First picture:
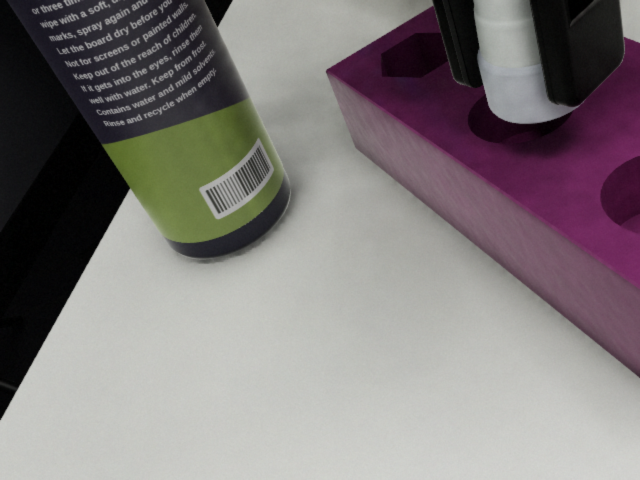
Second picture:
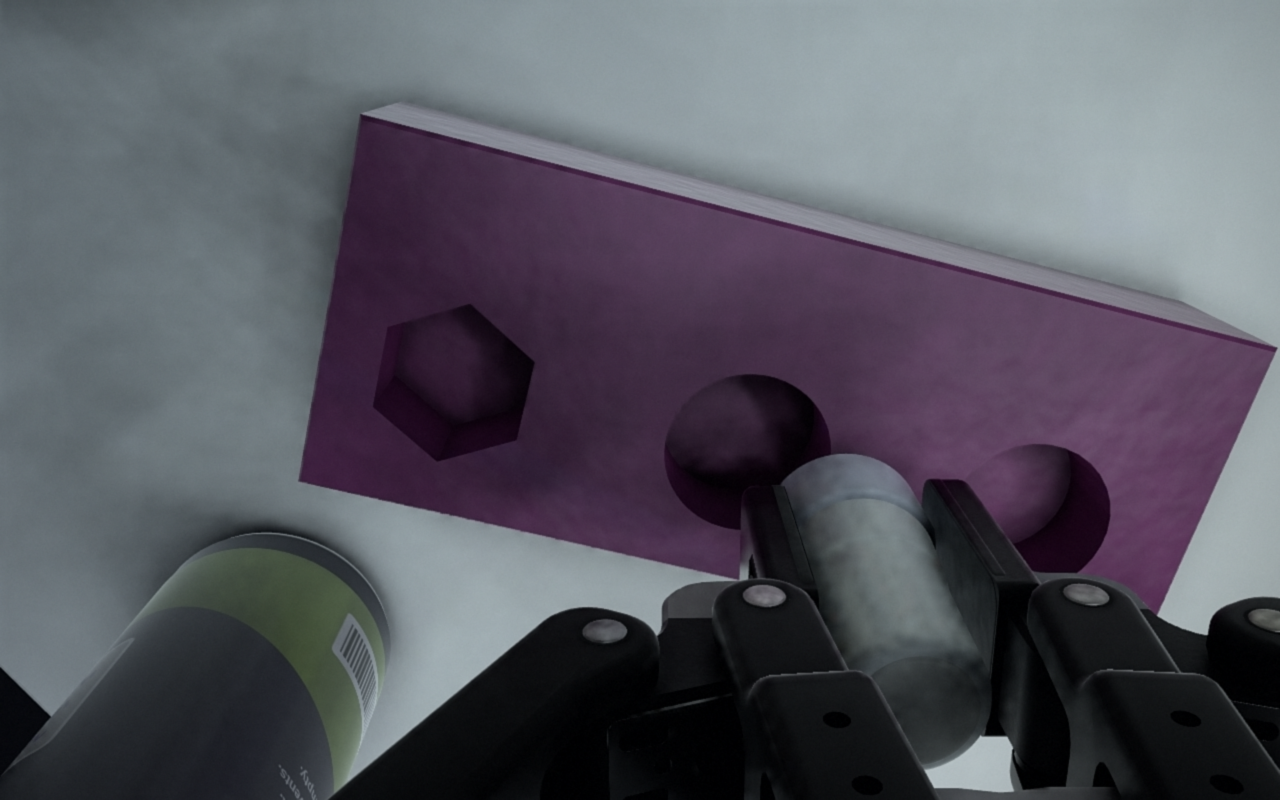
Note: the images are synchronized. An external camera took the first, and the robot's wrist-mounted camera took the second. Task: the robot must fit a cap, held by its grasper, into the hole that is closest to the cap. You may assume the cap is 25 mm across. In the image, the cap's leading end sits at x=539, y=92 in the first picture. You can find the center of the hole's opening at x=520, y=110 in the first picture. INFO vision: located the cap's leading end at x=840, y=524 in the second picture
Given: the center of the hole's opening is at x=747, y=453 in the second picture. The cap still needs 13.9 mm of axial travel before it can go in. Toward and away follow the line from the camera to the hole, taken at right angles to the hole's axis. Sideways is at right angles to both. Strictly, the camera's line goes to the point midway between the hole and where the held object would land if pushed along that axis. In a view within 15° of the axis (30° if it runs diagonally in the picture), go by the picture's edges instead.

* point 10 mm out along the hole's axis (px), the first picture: x=513, y=79
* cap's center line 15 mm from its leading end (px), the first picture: x=529, y=40
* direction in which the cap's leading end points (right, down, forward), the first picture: [0.34, 0.70, 0.63]
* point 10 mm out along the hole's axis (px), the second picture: x=753, y=476
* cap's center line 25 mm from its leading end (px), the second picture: x=871, y=600
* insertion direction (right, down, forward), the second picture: [-0.01, -0.31, 0.95]
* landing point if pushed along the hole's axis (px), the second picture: x=826, y=490
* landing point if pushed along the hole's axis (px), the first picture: x=547, y=137

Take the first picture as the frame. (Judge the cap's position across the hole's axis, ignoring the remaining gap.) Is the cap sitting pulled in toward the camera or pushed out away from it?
Pulled in toward the camera, 14.4 mm.

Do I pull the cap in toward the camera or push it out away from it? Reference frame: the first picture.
Push it out away from the camera, 14.4 mm.

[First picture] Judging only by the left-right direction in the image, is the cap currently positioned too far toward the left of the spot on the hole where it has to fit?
No

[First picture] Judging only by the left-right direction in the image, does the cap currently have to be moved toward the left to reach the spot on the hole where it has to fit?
Yes
